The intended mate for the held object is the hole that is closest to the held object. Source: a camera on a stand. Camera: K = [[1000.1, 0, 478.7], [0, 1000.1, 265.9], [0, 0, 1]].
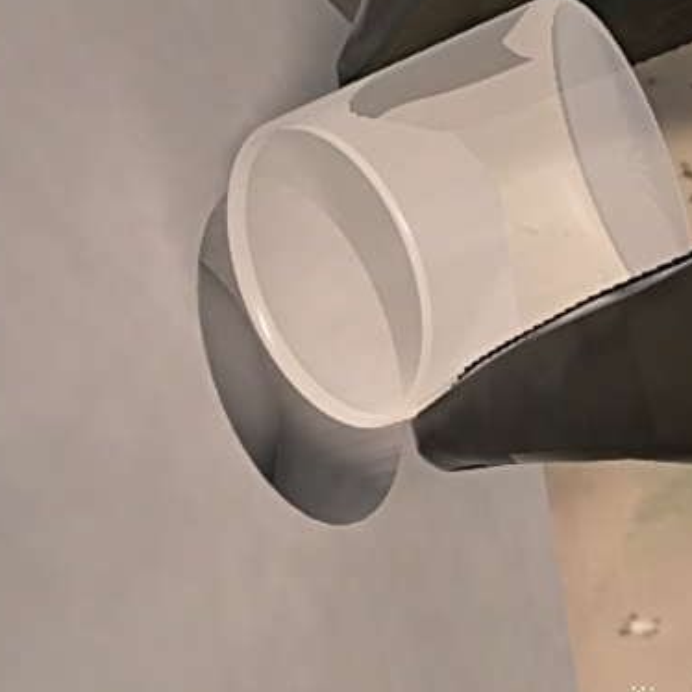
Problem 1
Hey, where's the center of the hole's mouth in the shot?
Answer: (314, 346)
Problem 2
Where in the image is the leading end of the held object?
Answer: (338, 270)
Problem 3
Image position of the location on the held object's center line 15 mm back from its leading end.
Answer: (501, 209)
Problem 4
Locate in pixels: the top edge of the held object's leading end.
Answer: (284, 119)
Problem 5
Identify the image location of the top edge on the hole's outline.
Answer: (256, 177)
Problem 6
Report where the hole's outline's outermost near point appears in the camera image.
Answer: (215, 386)
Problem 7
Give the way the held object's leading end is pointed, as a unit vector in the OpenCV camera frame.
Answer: [-0.86, 0.30, 0.42]
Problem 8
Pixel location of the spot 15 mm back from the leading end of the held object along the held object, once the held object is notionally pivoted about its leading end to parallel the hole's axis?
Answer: (508, 210)
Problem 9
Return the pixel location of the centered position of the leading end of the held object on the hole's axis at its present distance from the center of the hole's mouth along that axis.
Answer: (354, 333)
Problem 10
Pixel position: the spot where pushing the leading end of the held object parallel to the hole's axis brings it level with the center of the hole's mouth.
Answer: (299, 284)
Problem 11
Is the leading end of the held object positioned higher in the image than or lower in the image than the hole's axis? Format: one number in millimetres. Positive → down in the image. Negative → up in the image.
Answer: -5.1
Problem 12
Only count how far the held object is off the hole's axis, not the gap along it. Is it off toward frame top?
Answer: Yes
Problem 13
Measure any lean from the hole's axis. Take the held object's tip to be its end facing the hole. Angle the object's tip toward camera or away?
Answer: toward
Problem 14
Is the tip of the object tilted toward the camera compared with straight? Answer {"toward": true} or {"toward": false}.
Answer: {"toward": false}
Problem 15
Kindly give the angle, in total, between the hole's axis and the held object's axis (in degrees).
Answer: 5
